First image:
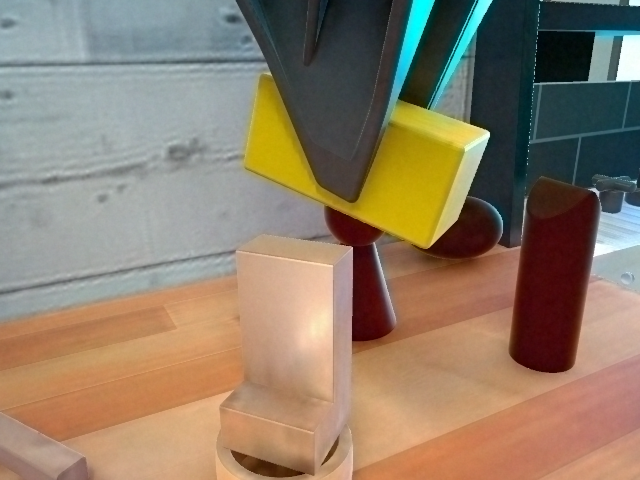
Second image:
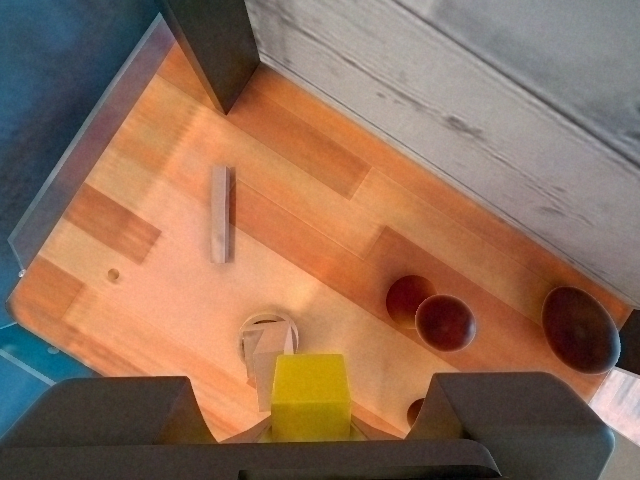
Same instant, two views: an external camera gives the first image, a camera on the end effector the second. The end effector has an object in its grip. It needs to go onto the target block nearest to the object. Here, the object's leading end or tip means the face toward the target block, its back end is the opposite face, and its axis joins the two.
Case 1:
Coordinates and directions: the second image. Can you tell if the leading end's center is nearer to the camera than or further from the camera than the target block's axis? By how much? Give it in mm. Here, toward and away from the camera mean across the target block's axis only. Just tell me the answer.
further, 5.4 mm
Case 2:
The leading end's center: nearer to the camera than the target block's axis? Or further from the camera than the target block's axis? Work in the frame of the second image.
further
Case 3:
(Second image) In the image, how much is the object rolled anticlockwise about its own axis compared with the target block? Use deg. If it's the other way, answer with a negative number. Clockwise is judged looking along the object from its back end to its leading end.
-6
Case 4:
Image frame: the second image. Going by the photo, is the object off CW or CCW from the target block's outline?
It's off 6° CW.
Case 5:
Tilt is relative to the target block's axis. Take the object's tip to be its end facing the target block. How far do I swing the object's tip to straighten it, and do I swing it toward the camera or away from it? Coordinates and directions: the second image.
16°, away from the camera
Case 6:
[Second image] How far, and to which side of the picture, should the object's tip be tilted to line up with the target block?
2° to the right
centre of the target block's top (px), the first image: (293, 248)
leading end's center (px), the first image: (350, 195)
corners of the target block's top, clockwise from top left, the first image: (233, 250), (259, 233), (353, 245), (333, 265)
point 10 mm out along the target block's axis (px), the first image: (292, 213)
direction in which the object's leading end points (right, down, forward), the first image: [-0.23, 0.87, 0.44]
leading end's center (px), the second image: (310, 408)
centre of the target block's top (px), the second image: (270, 381)
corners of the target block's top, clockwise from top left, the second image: (251, 353), (282, 349), (289, 409), (258, 413)
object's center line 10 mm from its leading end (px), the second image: (310, 426)
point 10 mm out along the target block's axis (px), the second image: (268, 391)
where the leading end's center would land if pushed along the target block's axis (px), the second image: (310, 396)
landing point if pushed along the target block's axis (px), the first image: (349, 232)
